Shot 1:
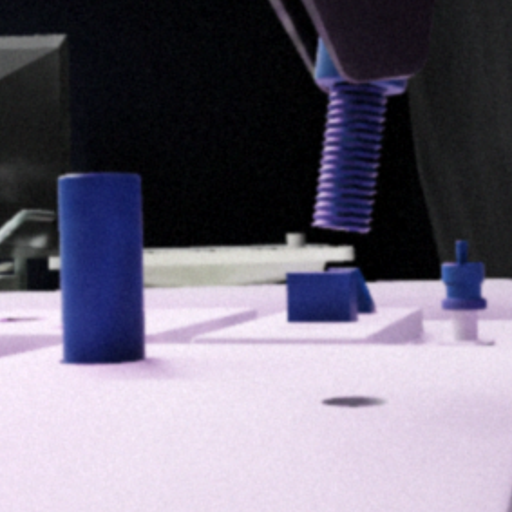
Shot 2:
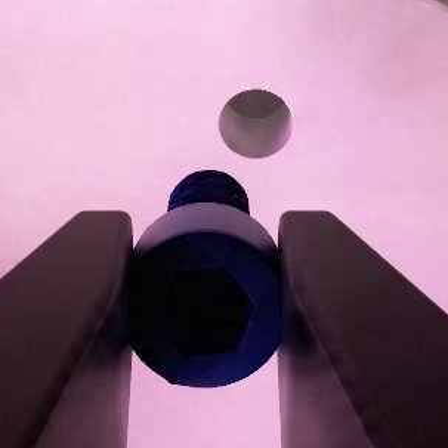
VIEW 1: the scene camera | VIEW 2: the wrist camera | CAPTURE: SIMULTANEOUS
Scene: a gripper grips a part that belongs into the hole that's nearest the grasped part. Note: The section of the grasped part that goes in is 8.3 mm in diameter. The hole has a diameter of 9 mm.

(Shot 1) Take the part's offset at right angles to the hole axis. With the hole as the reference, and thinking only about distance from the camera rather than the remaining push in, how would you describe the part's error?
Further from the camera than the target

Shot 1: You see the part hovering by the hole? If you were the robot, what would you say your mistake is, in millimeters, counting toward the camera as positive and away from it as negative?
-4.8 mm

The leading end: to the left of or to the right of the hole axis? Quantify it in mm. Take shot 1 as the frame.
1.2 mm left

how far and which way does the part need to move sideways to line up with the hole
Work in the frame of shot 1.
1.2 mm right

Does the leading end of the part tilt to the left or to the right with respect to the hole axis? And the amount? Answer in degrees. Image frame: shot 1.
10° left

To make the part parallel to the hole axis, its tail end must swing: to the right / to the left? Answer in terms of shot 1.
left

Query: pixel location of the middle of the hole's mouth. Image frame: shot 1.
(355, 401)

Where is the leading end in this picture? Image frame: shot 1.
(340, 229)

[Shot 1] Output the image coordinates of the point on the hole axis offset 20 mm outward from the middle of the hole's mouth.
(350, 254)

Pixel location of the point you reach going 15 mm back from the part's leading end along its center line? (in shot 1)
(355, 124)

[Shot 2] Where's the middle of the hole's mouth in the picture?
(256, 124)

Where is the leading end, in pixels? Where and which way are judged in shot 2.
(208, 207)

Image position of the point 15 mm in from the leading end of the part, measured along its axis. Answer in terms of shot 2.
(205, 253)

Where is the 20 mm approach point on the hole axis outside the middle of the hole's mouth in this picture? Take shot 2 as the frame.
(257, 191)

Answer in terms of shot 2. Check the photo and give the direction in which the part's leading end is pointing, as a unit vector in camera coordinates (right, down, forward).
[-0.04, -0.22, 0.97]

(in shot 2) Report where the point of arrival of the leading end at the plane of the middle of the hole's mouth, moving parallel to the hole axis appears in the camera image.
(215, 125)

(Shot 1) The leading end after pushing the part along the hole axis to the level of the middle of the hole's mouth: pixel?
(346, 395)

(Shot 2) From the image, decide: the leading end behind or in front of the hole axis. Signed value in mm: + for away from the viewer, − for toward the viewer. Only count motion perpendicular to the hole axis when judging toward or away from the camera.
0.4

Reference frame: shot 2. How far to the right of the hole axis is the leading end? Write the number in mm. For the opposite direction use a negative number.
-5.0

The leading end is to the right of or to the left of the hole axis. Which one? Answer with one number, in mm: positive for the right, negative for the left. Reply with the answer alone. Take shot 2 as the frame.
-5.0
